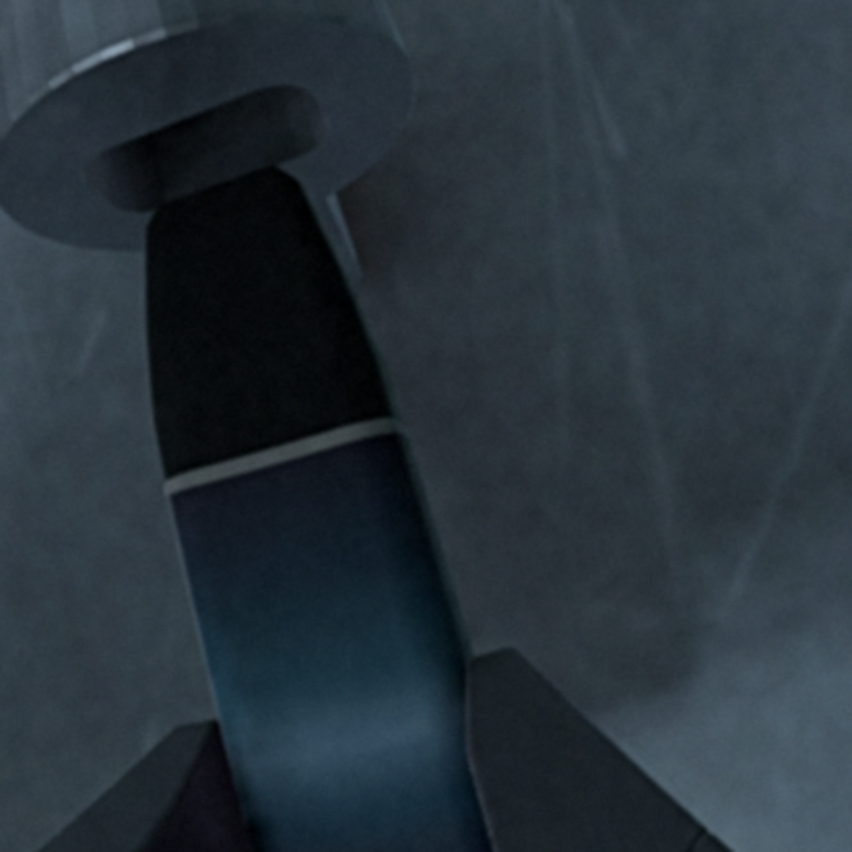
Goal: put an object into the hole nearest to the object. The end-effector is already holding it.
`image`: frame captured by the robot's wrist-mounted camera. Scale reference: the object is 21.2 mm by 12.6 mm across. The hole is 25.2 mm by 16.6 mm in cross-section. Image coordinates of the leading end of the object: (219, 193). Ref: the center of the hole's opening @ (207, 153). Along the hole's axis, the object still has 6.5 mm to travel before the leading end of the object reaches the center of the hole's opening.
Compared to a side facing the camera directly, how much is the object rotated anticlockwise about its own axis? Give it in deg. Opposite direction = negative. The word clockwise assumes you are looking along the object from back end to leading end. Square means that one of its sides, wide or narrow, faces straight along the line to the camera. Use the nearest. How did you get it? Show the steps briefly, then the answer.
Across its leading end, its midline runs from (148, 217) to (292, 166)
Square to the camera, that would run from (143, 211) to (295, 174)
So it's rolled about 14° anticlockwise
So: +14

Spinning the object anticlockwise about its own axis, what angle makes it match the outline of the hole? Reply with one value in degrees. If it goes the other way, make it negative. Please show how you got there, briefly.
Across its leading end, its midline runs from (148, 217) to (292, 166)
Matched to the hole, that would run from (148, 217) to (293, 167)
So it's rolled about 0°
So: 0

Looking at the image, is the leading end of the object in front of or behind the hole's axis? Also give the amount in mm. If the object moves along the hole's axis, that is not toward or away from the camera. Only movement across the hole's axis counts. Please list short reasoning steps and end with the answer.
Leading end at (219, 193), hole at (207, 153)
Gap along the axis ≈ 6.5 mm
Pushed straight in, it lands at (204, 137)
Its miss has a component of 17.0 px toward the viewer
Scale that way ≈ 4.71 px/mm
Offset = 17.0 / 4.71 = 3.6 mm
So: 3.6 mm in front

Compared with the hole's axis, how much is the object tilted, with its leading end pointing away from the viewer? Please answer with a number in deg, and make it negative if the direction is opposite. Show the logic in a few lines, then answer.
If it were straight, the object would be seen about 64° from end-on
It's seen about 66° from end-on
Its back end leans 66 - 64 = 2° away from the viewer, so its leading end points toward the viewer
So: -2

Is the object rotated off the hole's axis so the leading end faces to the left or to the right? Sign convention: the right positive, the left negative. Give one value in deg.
+1

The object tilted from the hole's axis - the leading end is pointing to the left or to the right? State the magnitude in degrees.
1° right

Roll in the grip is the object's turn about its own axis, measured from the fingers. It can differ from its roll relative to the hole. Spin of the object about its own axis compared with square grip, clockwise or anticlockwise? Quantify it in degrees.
1° anticlockwise

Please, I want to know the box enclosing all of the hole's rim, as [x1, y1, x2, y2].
[81, 85, 329, 212]

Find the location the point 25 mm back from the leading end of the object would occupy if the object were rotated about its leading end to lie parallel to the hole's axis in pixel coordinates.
(287, 436)

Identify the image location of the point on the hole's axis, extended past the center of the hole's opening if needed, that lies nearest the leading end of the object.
(222, 208)
